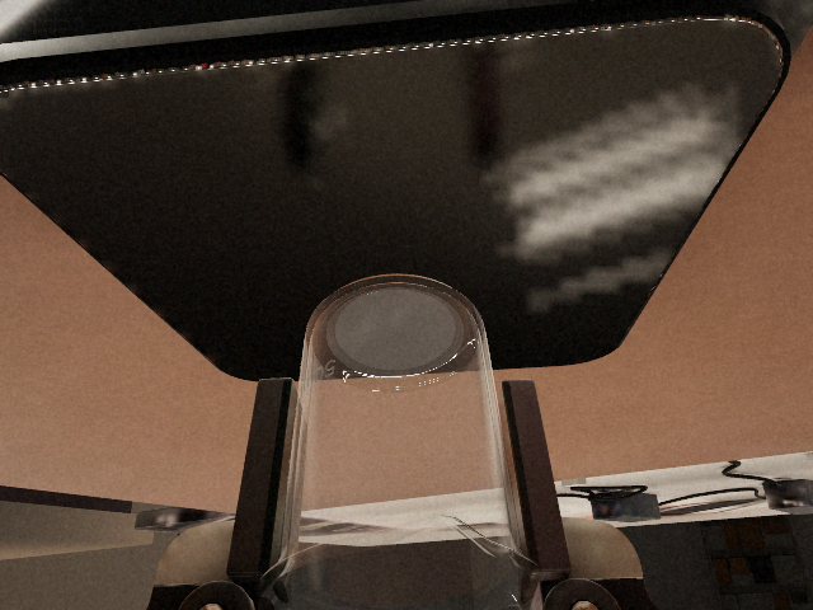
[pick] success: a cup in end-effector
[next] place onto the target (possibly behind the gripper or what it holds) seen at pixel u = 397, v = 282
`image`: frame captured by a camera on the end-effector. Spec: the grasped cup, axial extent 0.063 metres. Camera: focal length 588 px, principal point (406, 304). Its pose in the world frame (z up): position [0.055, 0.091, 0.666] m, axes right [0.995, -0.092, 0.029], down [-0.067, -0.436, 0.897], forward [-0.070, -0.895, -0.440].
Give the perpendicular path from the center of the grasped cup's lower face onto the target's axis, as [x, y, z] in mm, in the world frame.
[0.9, -0.5, 0.0]
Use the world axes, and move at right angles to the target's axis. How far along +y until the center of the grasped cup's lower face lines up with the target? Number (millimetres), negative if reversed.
-0.5
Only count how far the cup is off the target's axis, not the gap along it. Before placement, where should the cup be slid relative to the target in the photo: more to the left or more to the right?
It should be slid more to the right.
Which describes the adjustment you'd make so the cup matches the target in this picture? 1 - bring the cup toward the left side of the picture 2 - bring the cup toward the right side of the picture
2
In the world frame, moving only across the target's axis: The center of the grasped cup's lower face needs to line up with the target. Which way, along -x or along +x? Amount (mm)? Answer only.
0.9 mm +x
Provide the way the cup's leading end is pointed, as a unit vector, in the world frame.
[-0.04, -0.31, -0.95]
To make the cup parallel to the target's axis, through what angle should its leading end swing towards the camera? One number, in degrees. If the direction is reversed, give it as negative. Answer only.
18
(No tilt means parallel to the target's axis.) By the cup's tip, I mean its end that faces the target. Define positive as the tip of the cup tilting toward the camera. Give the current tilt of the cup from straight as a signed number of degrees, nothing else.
-18
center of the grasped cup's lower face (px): (395, 331)
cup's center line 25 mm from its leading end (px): (397, 417)
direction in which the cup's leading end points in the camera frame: [-0.03, -0.71, 0.70]
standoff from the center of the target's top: 14.0 mm
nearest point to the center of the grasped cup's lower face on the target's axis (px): (399, 332)
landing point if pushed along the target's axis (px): (394, 281)
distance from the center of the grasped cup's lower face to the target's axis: 1.0 mm
